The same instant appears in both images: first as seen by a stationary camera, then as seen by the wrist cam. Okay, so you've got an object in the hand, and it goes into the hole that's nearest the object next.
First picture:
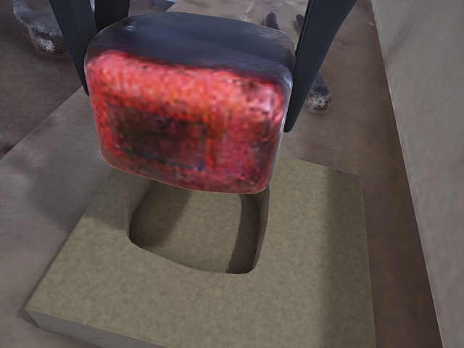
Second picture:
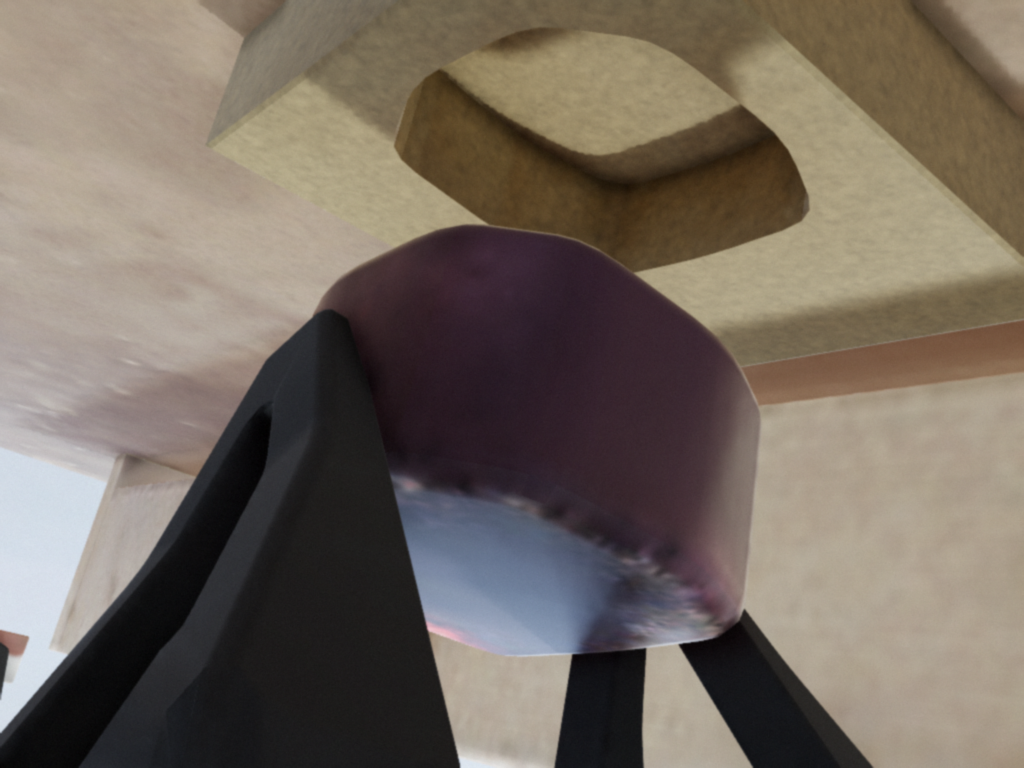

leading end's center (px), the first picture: (198, 138)
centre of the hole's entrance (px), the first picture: (202, 204)
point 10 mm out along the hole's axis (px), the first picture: (204, 190)
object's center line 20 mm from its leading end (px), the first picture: (199, 88)
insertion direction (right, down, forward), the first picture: [-0.16, 0.65, 0.74]
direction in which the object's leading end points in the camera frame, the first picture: [-0.08, 0.77, 0.63]
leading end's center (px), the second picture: (528, 367)
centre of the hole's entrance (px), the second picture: (592, 176)
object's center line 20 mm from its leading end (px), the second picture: (501, 485)
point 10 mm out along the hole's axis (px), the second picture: (581, 228)
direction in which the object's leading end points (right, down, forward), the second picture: [0.20, -0.85, 0.48]
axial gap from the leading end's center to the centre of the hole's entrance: 37.7 mm
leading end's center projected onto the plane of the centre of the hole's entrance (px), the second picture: (575, 158)
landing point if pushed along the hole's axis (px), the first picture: (191, 198)

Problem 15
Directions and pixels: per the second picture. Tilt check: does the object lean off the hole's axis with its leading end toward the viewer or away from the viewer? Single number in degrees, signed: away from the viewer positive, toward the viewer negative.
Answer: 10

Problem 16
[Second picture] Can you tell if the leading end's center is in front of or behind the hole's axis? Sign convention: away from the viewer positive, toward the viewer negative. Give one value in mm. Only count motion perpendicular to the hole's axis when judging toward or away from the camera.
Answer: -4.5
